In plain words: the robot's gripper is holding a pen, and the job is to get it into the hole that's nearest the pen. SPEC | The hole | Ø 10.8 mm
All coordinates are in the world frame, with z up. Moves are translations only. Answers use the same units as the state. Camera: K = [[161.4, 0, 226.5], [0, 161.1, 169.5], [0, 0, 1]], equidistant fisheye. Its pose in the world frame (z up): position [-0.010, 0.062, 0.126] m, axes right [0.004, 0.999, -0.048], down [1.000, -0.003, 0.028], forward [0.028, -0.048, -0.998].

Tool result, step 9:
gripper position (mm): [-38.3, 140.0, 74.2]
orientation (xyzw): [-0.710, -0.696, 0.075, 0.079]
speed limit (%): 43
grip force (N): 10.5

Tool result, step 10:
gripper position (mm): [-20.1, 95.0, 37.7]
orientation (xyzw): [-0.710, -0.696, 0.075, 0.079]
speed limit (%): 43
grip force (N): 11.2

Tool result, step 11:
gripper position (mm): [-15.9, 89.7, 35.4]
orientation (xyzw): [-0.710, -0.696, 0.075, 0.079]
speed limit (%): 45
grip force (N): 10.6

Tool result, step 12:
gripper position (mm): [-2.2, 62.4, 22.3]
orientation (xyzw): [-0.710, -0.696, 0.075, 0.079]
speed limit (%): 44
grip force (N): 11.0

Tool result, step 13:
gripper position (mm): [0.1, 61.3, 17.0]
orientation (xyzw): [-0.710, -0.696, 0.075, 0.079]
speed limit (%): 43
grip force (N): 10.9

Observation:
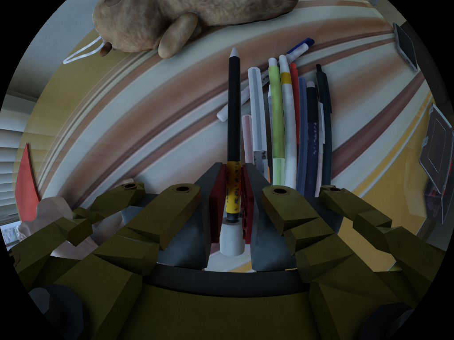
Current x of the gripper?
0.1
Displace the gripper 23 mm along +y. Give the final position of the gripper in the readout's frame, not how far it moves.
[0.1, 84.3, 17.0]
